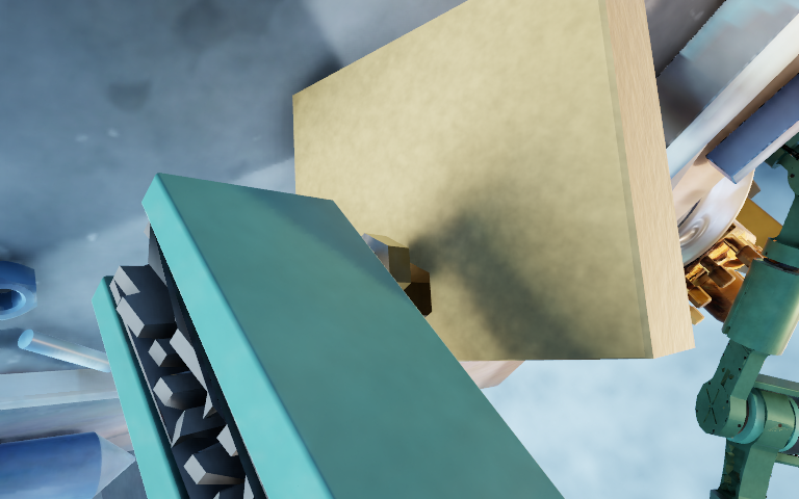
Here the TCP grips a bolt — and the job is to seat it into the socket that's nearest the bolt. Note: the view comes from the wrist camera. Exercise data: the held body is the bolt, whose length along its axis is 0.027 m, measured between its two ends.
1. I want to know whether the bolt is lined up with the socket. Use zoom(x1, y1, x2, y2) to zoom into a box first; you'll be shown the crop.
zoom(300, 120, 550, 370)
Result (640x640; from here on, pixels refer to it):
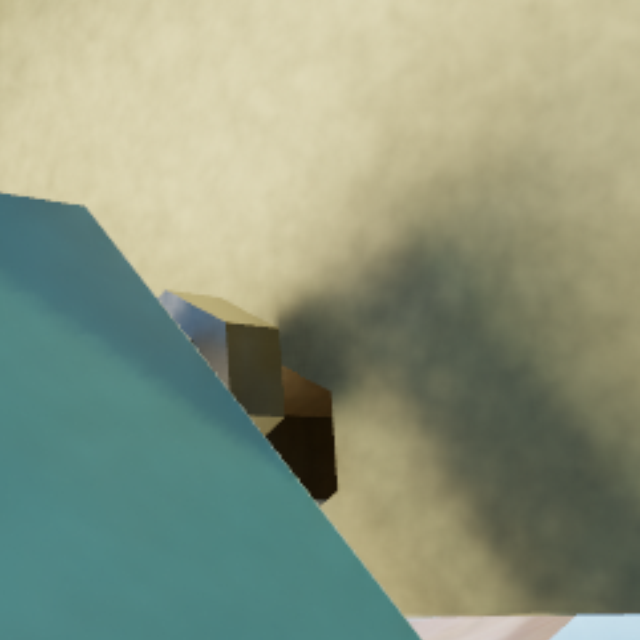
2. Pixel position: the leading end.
[224, 382]
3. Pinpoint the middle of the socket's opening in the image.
[267, 449]
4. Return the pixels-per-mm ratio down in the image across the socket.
14.4
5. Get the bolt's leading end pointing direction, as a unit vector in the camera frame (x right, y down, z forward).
[0.66, 0.07, 0.75]
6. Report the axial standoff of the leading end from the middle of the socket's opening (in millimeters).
7 mm
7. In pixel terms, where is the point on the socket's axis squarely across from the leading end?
[197, 447]
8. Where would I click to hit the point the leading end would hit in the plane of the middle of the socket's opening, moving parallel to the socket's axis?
[293, 387]
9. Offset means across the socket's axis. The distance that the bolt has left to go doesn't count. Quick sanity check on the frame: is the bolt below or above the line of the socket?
Above
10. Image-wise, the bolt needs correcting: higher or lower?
Lower
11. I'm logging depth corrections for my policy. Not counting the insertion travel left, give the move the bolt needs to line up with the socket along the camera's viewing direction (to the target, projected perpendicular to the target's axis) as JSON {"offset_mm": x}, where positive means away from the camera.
{"offset_mm": 2}
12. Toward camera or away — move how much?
2 mm away from the camera.
